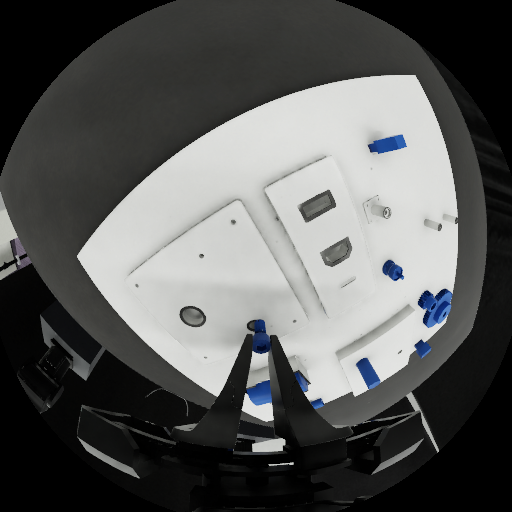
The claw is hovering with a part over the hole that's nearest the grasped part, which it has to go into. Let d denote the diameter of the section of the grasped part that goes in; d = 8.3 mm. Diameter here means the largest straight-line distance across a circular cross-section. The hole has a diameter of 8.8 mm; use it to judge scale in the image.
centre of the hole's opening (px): (254, 325)
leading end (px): (259, 323)
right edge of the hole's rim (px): (260, 325)
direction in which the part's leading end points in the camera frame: [-0.03, -0.23, 0.97]
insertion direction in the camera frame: [-0.05, -0.35, 0.93]
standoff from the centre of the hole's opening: 1 mm
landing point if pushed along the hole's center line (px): (259, 322)
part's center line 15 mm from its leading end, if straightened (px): (261, 336)
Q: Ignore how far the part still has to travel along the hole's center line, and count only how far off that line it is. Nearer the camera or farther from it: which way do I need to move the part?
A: Farther from it.
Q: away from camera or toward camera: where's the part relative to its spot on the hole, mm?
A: toward camera, 3 mm
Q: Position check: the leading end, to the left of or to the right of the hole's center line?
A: right
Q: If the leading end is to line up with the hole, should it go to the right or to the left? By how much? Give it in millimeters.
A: 4 mm left
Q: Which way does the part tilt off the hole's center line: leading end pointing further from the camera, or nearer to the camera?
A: further
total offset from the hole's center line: 5 mm
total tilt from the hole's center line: 8°
